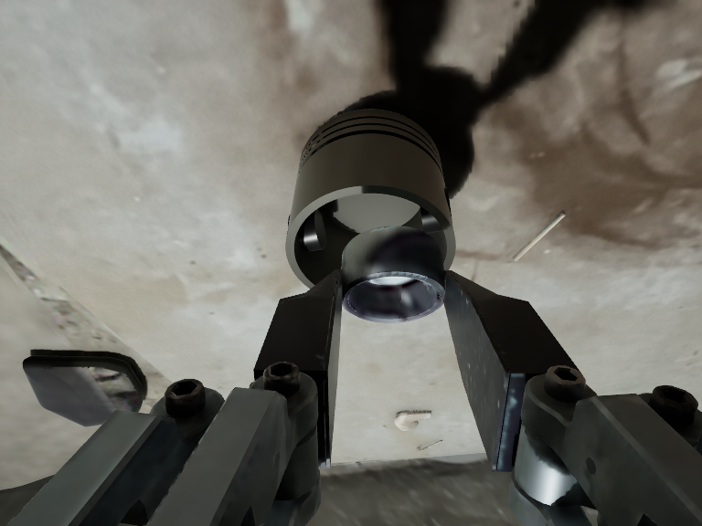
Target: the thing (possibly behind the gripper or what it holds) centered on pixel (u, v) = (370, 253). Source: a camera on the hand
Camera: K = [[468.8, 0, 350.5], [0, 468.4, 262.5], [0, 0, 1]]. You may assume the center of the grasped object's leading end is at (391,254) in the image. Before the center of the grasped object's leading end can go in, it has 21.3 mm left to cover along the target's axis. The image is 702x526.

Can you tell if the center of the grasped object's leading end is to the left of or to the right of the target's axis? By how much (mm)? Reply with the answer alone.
Right, 7.1 mm
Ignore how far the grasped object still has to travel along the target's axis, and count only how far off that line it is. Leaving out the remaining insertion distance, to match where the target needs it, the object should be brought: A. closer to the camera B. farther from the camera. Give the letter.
B
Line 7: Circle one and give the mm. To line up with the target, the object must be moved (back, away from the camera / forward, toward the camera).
Back, away from the camera, 20.6 mm
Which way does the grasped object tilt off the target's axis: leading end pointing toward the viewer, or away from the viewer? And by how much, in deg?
Toward, 11 degrees
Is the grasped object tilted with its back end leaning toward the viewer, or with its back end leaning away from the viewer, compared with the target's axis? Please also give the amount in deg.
Away, 11 degrees
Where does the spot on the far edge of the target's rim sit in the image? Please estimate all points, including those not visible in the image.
(372,302)
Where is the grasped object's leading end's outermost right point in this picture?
(442,253)
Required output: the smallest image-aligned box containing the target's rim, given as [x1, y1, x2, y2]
[294, 193, 446, 302]
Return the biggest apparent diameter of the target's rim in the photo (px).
153 px
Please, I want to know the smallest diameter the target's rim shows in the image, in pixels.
109 px
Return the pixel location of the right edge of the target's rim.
(447,251)
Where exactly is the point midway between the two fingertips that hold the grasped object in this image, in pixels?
(392,279)
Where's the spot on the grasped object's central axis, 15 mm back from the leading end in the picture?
(393,299)
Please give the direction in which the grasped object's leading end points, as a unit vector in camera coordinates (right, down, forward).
[0.01, -0.84, 0.54]
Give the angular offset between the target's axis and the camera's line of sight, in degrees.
45 degrees
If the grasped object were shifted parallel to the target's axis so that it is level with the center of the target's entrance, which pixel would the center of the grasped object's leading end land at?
(389,209)
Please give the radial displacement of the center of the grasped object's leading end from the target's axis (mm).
21.8 mm
